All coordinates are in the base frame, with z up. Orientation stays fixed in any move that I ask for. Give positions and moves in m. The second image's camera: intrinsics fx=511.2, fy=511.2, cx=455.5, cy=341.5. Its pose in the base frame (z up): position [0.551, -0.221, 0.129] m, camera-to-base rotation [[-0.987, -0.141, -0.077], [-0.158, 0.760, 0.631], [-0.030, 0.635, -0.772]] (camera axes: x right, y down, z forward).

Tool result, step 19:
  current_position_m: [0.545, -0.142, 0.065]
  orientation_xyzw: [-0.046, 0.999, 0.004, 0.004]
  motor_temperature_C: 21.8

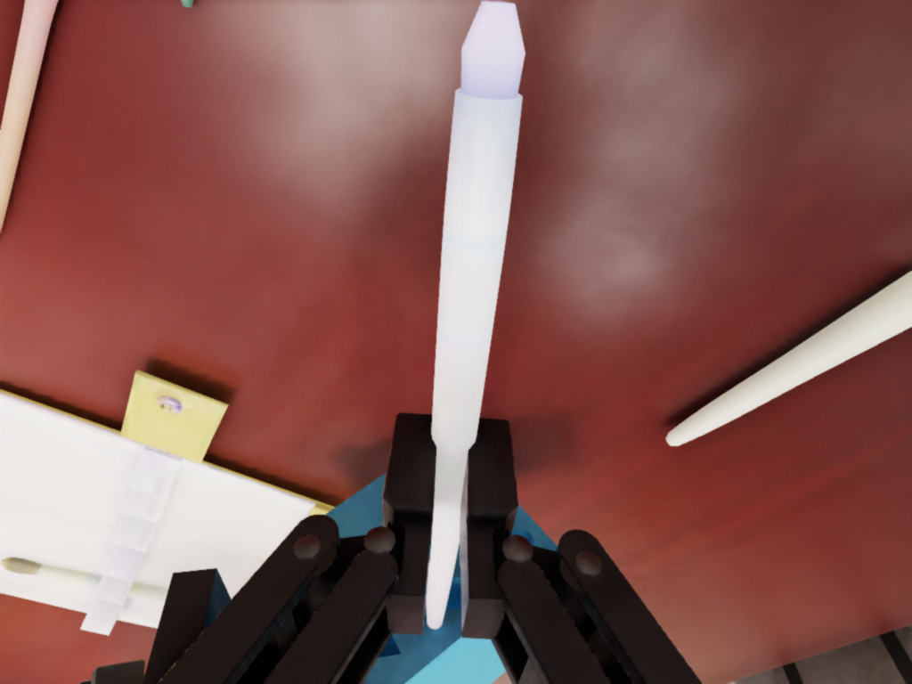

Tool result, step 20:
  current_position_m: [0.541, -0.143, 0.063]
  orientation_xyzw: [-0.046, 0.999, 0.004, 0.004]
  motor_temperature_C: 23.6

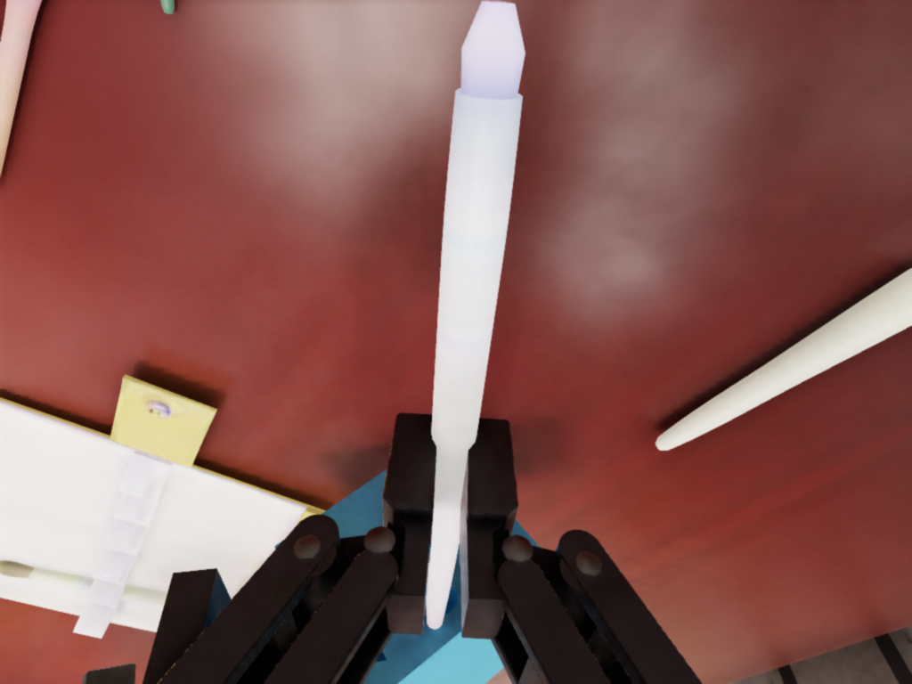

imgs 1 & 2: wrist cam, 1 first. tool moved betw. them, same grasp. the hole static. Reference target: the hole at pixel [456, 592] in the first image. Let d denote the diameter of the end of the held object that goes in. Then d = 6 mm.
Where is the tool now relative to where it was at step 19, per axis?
[-0.004, -0.001, -0.002]

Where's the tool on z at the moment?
0.063
